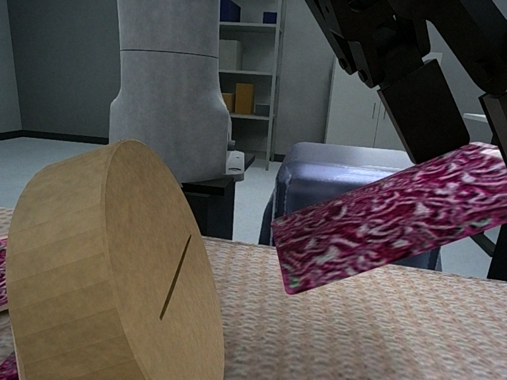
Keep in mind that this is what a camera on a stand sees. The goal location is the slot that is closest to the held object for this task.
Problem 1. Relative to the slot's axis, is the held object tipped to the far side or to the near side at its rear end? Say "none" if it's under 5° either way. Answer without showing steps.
none
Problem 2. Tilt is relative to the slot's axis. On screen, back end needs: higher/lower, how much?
Lower, 3.0°
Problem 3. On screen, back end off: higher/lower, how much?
Higher, 3.0°
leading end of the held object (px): [276, 250]
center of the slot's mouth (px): [179, 267]
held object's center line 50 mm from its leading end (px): [420, 197]
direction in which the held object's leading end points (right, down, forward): [-0.93, 0.36, 0.07]
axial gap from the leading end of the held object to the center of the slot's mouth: 33.1 mm
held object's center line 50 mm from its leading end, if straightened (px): [422, 205]
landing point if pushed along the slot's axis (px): [184, 279]
